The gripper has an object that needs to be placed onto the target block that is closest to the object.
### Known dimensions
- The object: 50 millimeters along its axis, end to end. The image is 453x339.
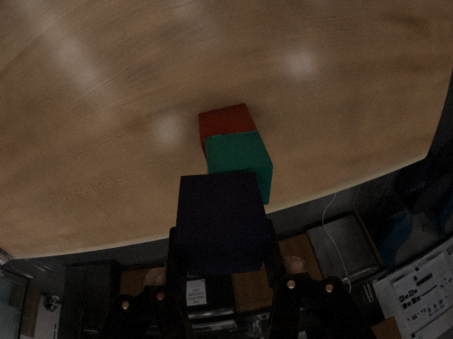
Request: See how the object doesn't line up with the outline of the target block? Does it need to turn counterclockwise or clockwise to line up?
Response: counterclockwise
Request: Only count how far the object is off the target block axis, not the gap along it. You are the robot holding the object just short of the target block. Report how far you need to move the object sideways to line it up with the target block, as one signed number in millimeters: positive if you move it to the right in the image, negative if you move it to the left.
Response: +16.9 mm
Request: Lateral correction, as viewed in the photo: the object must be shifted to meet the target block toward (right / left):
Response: Right
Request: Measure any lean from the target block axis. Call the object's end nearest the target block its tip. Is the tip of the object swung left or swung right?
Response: It's swung right.
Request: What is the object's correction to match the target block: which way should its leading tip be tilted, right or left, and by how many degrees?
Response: Left, 3 degrees
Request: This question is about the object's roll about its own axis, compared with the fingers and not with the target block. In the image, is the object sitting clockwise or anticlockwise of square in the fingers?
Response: clockwise
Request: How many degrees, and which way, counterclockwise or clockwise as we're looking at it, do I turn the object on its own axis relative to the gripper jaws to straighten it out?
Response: 2 degrees counterclockwise
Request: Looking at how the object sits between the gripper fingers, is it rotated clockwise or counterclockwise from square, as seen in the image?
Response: Clockwise
